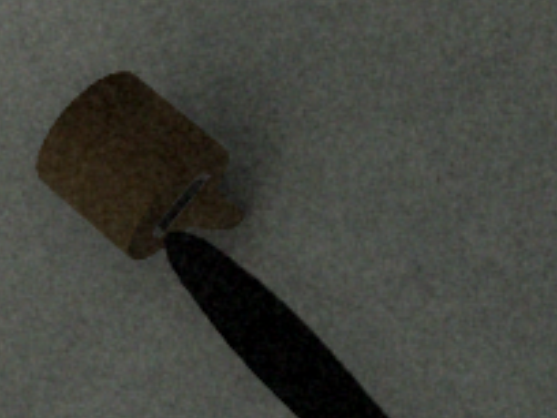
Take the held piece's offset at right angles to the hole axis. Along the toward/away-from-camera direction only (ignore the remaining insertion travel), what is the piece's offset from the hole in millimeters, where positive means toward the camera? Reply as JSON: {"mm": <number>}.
{"mm": 4}

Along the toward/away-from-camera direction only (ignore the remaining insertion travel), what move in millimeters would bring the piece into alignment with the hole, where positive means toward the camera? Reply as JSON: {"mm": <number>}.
{"mm": -4}

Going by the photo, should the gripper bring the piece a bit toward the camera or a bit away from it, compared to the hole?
A bit away from the camera, 4 mm.

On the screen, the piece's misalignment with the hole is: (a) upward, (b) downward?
(b) downward

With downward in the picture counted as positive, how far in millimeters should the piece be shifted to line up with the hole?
-6 mm

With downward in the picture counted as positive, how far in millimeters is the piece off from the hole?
+6 mm

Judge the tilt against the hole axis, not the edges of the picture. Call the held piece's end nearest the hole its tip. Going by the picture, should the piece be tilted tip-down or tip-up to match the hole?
tip-down

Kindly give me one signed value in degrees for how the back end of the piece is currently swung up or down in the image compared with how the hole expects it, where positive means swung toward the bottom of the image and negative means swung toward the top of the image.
+4°

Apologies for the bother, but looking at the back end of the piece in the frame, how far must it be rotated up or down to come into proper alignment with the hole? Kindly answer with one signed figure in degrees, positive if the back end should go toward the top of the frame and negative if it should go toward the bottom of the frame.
+4°
